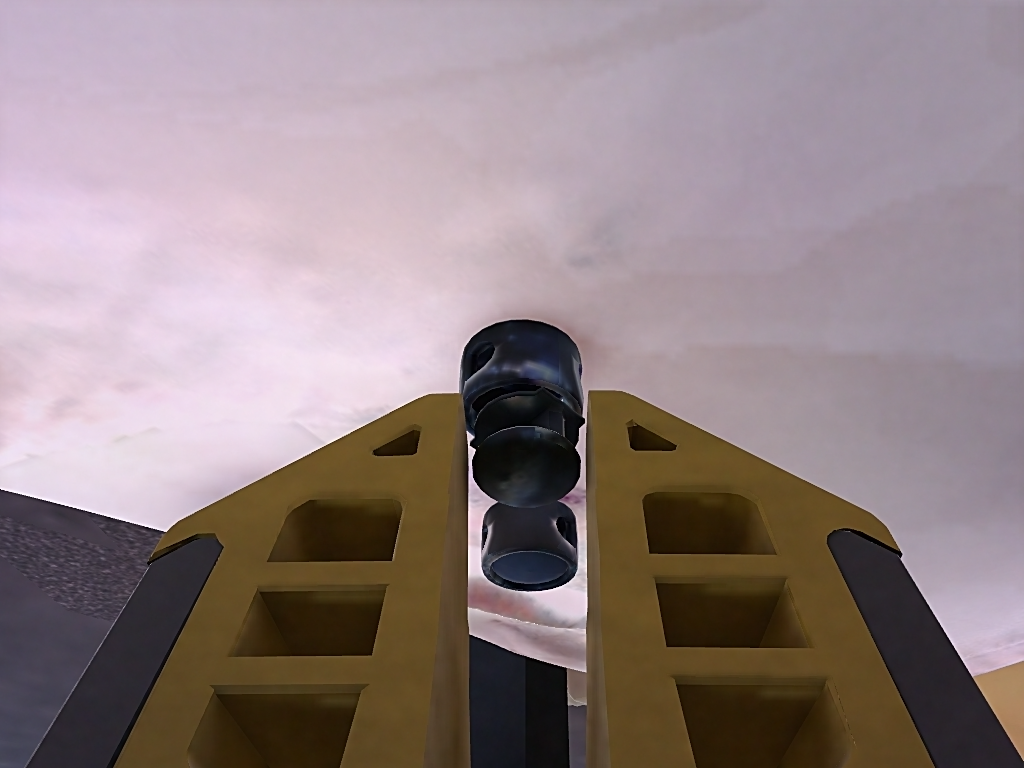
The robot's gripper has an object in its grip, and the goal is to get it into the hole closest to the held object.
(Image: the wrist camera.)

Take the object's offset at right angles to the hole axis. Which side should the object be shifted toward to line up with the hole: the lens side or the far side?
the far side
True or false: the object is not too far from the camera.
True
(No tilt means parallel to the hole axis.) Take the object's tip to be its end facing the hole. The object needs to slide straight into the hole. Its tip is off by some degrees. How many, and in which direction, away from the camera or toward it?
10 degrees, away from the camera.
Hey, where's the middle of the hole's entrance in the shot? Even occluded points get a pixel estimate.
(520, 417)
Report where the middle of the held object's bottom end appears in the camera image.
(526, 428)
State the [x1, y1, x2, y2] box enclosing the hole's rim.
[469, 385, 572, 446]
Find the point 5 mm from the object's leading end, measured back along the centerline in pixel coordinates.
(526, 457)
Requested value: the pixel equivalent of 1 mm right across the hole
7.7
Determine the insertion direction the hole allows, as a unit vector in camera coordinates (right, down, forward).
[0.01, -0.78, 0.63]
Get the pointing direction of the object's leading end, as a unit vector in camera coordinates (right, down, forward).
[0.02, -0.66, 0.75]
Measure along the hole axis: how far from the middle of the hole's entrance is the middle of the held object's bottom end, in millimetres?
3.5 mm
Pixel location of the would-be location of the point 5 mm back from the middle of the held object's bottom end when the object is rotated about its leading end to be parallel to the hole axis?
(526, 462)
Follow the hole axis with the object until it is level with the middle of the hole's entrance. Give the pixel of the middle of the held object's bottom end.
(526, 406)
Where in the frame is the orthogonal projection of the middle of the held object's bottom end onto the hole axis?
(520, 439)
